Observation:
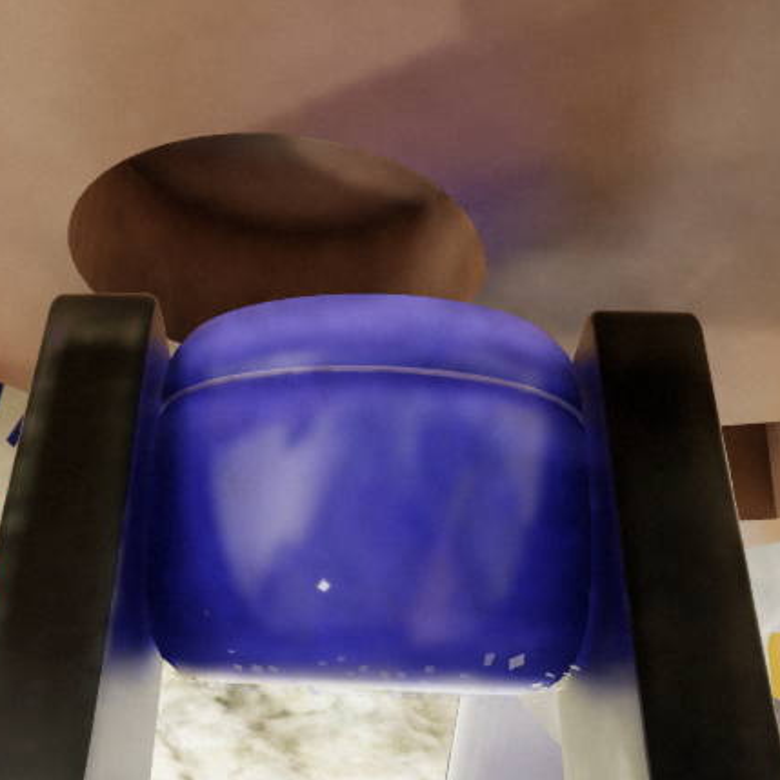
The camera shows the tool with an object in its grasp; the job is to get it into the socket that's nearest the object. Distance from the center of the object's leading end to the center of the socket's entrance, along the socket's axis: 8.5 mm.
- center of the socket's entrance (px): (277, 268)
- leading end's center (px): (370, 359)
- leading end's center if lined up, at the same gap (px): (268, 365)
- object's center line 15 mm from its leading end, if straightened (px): (360, 557)
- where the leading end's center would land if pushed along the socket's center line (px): (374, 261)
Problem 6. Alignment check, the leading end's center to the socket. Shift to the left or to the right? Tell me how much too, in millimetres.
left, 7.4 mm
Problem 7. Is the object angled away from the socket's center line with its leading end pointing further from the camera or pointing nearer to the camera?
nearer
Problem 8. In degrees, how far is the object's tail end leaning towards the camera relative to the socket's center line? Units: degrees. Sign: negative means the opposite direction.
-10
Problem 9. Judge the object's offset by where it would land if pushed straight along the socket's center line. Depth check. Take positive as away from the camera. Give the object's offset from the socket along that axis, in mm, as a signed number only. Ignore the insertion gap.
-2.0
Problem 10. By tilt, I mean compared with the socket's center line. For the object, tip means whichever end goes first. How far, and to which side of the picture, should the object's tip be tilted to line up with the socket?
2° to the right
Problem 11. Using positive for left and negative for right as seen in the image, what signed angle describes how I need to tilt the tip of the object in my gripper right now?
-2°
